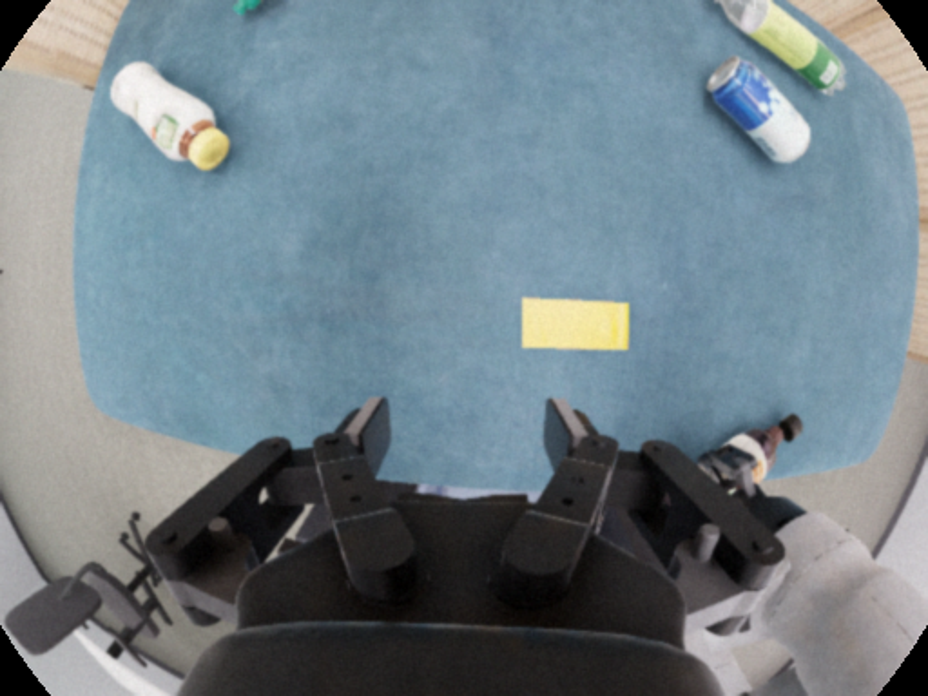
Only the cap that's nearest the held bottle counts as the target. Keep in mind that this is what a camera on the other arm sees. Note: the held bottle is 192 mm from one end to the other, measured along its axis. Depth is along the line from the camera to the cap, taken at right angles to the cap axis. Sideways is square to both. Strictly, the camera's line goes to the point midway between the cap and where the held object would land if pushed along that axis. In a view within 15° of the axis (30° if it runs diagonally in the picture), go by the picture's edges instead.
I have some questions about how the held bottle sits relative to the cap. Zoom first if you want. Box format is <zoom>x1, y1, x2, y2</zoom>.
<zoom>680, 360, 870, 550</zoom>
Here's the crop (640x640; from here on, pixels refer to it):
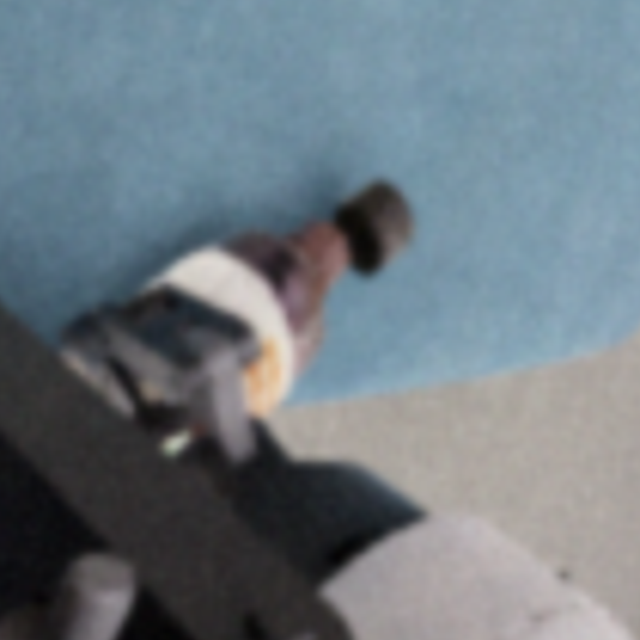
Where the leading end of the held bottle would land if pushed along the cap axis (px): (347, 230)
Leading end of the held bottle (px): (325, 246)
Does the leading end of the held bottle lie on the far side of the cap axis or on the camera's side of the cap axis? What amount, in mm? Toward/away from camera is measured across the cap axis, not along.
Hard to tell from this view: probably between 7 mm to the camera's side and 12 mm to the far side. I'd look again from closer, or from another side.
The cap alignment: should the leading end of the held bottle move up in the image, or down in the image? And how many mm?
Unclear from this view: somewhere between 1 mm down and 12 mm down. A closer look or another angle would help.
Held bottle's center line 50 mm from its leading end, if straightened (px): (230, 314)
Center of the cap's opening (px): (357, 240)
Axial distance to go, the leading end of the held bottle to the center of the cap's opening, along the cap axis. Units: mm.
Can't tell exactly from this far: probably 0 to 43 mm. A closer look would settle it.
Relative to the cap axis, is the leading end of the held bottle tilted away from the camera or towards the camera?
Away
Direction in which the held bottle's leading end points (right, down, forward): [0.91, -0.41, 0.06]
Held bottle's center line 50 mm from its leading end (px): (244, 320)
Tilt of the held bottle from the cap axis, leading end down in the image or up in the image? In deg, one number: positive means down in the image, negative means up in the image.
-5
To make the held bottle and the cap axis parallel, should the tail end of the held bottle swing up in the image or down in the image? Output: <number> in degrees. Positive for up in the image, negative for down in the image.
5
